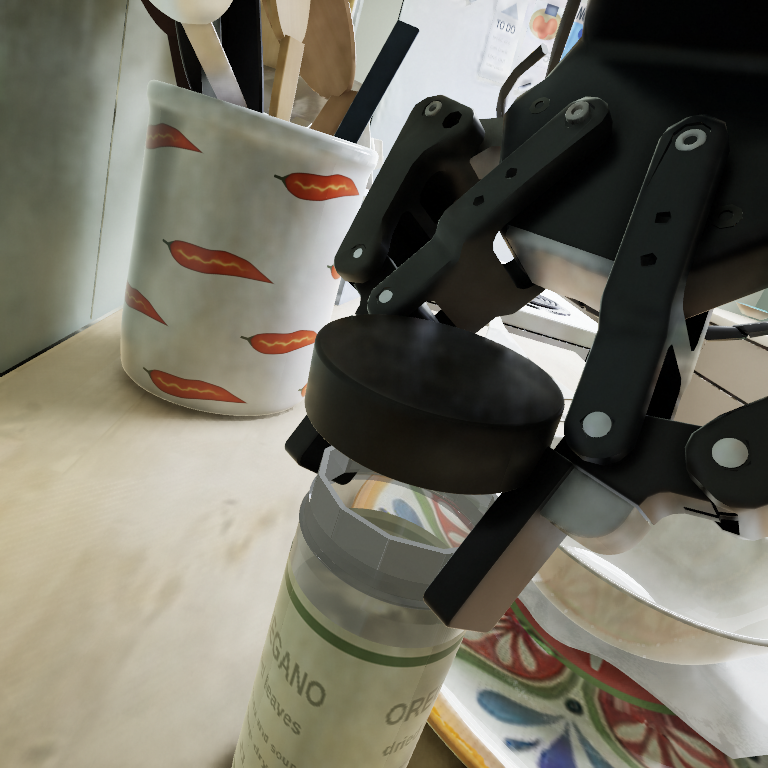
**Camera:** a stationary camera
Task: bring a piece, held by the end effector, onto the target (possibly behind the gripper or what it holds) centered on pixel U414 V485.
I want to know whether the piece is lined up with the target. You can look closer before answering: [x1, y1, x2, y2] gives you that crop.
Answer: [200, 230, 640, 670]
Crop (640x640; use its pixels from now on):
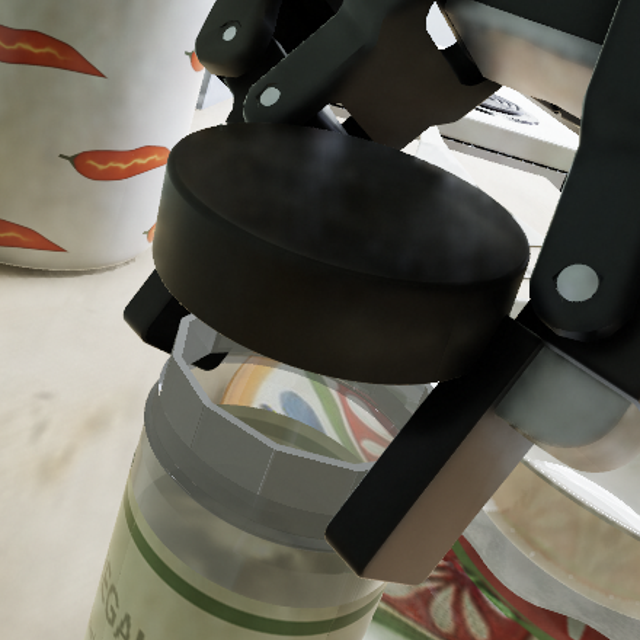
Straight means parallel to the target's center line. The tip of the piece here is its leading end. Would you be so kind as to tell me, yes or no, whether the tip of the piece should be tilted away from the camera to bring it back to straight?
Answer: No
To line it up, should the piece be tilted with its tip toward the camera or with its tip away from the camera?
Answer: Tilt it 4° with its tip toward the camera.
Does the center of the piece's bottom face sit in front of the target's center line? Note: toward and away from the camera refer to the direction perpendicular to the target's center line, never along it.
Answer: Yes
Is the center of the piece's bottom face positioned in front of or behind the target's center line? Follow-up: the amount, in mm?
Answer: 5 mm in front
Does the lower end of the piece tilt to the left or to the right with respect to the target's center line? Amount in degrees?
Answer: 3° right
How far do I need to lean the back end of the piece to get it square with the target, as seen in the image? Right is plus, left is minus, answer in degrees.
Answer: 3°
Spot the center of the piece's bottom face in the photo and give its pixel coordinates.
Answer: (326, 276)
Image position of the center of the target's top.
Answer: (311, 372)
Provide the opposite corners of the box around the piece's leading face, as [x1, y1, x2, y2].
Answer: [151, 197, 499, 388]
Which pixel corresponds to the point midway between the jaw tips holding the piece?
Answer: (245, 452)
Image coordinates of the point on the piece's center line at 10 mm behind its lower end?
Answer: (344, 213)
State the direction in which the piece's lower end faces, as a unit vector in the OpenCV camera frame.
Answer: [-0.22, 0.88, 0.42]
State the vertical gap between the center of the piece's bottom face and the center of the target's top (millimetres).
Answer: 18
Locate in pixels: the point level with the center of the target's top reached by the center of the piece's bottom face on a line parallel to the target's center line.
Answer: (288, 382)
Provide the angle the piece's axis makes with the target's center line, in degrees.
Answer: 5
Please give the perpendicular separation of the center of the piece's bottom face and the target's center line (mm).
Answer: 6
